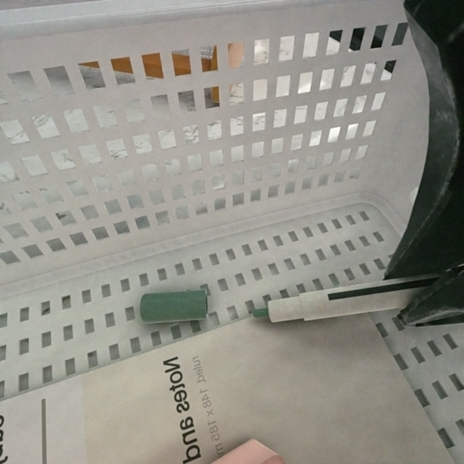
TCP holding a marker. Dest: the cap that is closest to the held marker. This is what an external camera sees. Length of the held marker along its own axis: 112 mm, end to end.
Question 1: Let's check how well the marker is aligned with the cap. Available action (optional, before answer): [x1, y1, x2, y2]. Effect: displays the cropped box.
[170, 270, 310, 410]
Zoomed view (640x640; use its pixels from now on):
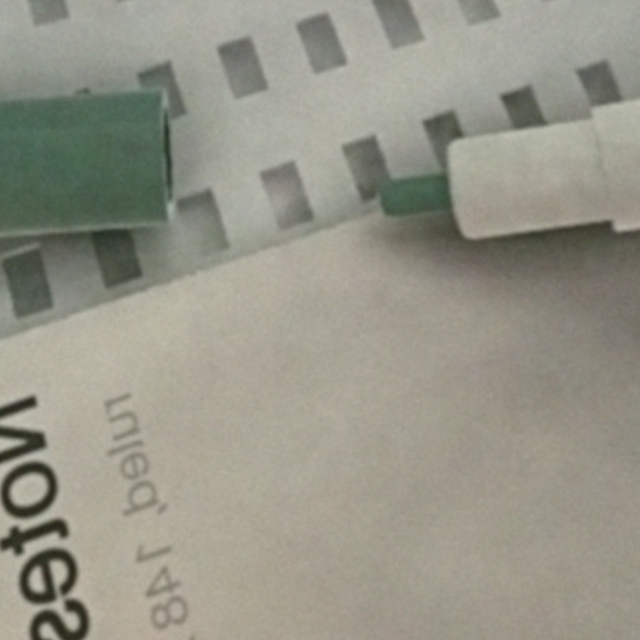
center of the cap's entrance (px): (167, 154)
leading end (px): (378, 201)
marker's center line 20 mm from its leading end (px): (572, 172)
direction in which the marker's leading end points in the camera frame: [-0.96, 0.19, 0.18]
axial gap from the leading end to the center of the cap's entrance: 21.5 mm
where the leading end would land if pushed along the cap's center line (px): (170, 215)
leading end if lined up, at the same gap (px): (373, 140)

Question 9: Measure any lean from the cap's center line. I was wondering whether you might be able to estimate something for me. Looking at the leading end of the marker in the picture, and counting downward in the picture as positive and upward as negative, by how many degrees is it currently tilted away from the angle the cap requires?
+4°

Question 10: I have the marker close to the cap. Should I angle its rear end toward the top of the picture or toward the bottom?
Bottom

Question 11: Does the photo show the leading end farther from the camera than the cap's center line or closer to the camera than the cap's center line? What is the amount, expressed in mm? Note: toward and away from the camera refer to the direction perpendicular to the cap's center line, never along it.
Can't tell exactly from this view: somewhere between 11.0 mm closer and 2.0 mm farther. I'd look again from closer, or from another side.

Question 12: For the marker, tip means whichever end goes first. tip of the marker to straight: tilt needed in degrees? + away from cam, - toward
-14°

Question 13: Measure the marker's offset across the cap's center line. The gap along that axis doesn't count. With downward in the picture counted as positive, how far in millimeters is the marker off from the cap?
+6.2 mm
